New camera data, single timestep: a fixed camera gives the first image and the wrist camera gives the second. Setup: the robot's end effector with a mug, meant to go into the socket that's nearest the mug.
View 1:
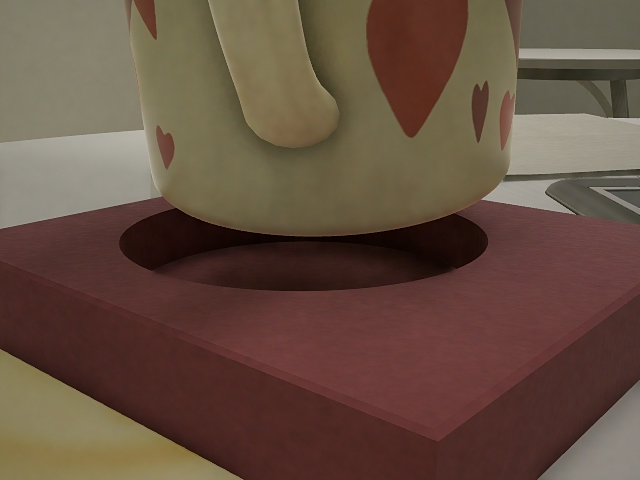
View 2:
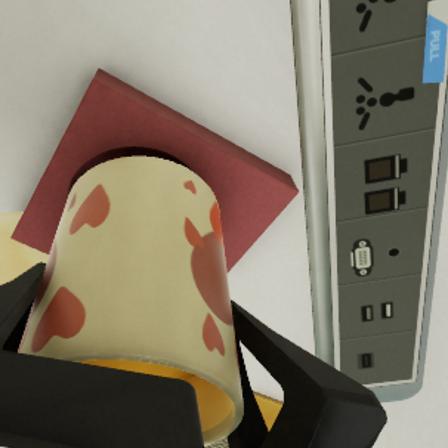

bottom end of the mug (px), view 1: (330, 168)
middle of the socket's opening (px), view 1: (304, 231)
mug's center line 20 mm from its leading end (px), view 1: (326, 81)
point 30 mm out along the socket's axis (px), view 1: (303, 96)
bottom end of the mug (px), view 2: (143, 212)
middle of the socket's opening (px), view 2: (136, 210)
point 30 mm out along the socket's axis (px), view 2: (132, 244)
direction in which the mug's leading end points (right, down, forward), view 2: [0.03, -0.62, 0.79]
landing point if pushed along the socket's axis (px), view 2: (144, 199)
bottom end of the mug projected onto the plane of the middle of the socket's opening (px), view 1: (330, 223)

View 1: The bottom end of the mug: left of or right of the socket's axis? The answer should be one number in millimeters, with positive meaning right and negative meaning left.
6

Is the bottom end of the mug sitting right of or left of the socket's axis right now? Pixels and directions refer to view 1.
right

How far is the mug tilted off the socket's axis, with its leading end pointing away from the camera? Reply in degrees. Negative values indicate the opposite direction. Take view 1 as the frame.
10

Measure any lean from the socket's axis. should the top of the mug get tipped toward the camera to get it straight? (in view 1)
no

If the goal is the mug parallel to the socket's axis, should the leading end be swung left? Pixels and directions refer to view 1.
yes

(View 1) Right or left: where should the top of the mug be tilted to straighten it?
right

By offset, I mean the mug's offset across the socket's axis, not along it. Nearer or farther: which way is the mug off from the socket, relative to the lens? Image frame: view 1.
Farther

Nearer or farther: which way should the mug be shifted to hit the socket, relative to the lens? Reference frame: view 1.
Nearer
